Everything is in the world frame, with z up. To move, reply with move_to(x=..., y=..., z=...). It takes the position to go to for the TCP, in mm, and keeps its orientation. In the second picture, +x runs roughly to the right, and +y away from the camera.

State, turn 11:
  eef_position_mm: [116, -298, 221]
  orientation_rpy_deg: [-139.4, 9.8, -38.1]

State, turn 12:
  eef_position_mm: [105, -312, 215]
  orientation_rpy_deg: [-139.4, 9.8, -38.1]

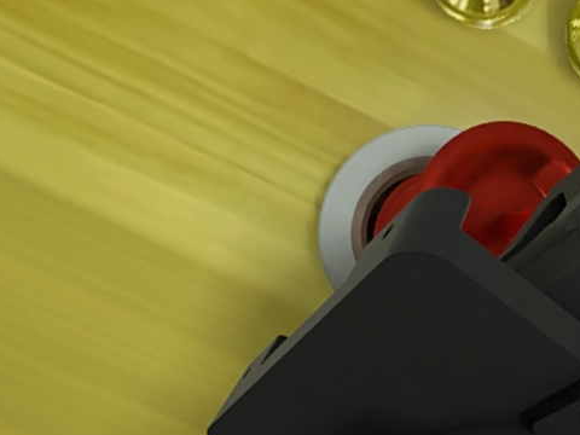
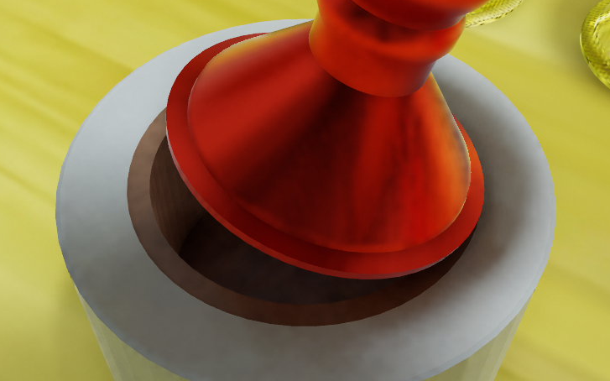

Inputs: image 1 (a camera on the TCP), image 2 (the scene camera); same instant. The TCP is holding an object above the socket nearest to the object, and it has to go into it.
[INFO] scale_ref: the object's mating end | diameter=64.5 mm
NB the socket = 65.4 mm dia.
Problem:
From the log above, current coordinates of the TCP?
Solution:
[105, -312, 215]
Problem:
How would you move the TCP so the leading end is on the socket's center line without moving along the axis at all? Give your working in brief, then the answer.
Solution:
Now at [105, -312, 215]
Move by [-5, 3, 0]
x: 105 - 5 = 100
y: -312 + 3 = -309
z: 215 + 0 = 215
So: move_to(x=100, y=-309, z=215)
